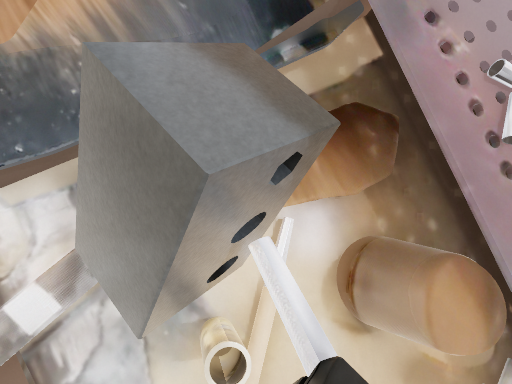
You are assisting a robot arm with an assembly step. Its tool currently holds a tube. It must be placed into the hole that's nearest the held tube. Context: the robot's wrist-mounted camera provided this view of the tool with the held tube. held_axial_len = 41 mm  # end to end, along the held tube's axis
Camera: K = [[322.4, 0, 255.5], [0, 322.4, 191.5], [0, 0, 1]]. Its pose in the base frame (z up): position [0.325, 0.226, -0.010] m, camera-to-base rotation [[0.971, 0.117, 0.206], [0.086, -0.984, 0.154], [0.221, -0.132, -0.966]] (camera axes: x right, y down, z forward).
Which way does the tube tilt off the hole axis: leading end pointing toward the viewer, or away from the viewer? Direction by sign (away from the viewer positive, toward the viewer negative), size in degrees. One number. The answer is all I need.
8
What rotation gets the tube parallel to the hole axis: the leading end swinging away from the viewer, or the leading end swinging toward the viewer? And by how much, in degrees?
Toward, 8°
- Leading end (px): (259, 241)
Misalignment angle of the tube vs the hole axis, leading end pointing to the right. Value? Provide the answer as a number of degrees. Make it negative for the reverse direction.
15
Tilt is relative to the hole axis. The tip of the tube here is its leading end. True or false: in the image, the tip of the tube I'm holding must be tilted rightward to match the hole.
False
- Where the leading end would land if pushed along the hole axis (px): (246, 227)
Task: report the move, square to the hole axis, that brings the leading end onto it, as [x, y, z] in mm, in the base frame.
[1.1, 0.1, -1.9]
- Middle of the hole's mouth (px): (249, 227)
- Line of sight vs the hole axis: 77°
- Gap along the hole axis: 4.8 mm
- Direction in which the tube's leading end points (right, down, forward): [-0.43, -0.79, 0.44]
